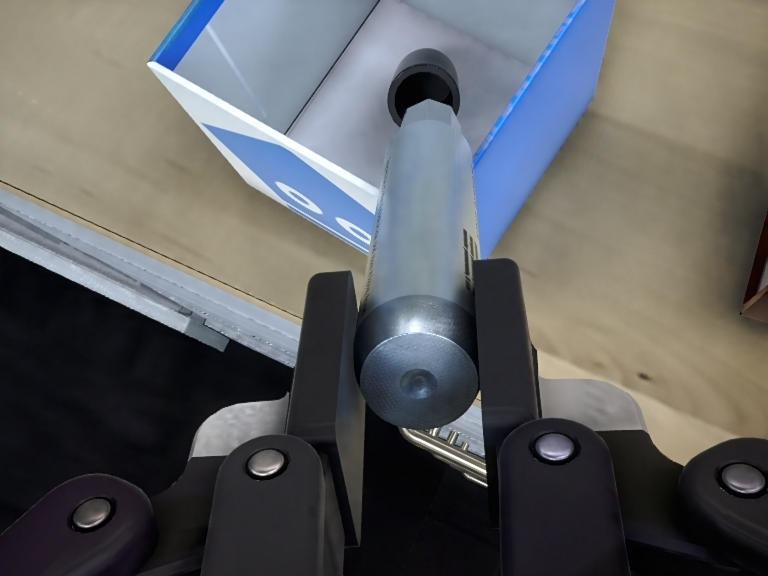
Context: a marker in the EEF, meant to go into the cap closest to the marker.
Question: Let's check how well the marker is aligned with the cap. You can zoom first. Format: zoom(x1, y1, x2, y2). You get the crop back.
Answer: zoom(350, 20, 560, 230)
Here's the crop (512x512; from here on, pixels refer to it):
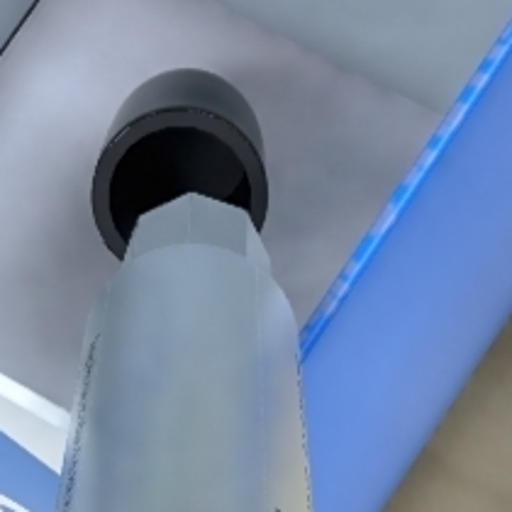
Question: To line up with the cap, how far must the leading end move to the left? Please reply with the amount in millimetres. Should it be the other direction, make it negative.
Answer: 2.7
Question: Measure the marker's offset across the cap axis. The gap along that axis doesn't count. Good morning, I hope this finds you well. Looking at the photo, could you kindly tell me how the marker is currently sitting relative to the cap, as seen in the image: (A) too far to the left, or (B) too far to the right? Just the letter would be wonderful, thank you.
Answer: B
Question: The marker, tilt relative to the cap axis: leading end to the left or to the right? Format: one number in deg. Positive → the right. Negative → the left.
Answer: 0
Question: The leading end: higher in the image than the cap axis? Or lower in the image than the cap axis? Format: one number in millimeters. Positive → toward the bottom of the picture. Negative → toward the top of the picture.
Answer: -0.6
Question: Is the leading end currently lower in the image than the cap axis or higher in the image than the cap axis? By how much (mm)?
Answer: 0.6 mm higher
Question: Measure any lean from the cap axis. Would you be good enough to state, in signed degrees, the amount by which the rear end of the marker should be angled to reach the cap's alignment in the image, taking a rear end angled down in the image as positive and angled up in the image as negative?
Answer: -4°
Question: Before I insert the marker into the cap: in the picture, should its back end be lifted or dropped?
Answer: Lifted
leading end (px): (195, 265)
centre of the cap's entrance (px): (179, 198)
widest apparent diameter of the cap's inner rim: 144 px
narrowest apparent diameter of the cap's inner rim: 141 px
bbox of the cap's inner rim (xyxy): [108, 125, 250, 267]
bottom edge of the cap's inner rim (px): (178, 269)
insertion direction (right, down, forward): [0.07, -0.42, 0.91]
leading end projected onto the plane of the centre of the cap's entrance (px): (201, 194)
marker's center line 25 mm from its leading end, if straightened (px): (189, 329)
